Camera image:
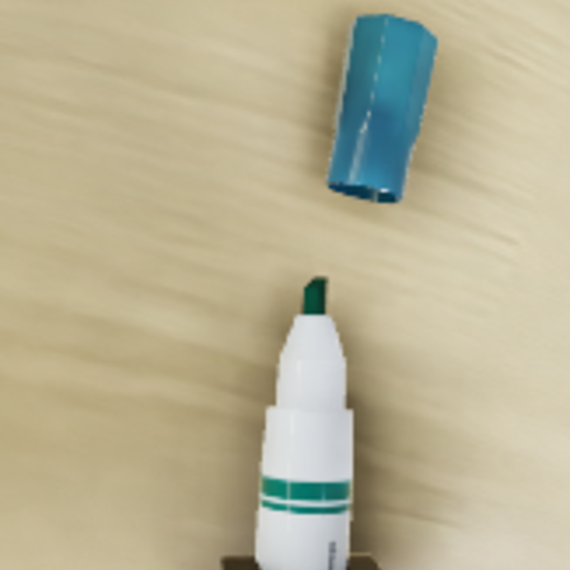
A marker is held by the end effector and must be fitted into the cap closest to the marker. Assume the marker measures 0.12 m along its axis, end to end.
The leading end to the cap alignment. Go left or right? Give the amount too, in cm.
right, 0.54 cm

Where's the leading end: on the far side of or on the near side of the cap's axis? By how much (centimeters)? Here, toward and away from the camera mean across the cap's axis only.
Unclear from this view: somewhere between 0.20 cm to the near side and 1.30 cm to the far side. A closer look or another angle would help.

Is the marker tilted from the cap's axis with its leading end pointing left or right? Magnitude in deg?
left, 10 degrees

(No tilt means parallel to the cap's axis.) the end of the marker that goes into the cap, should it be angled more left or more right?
right
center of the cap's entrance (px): (364, 193)
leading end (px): (317, 276)
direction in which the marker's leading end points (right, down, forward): [0.04, -0.99, -0.12]
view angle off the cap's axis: 79 degrees

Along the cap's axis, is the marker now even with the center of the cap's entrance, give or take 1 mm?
no
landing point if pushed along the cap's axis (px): (335, 188)
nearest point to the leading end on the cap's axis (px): (346, 281)
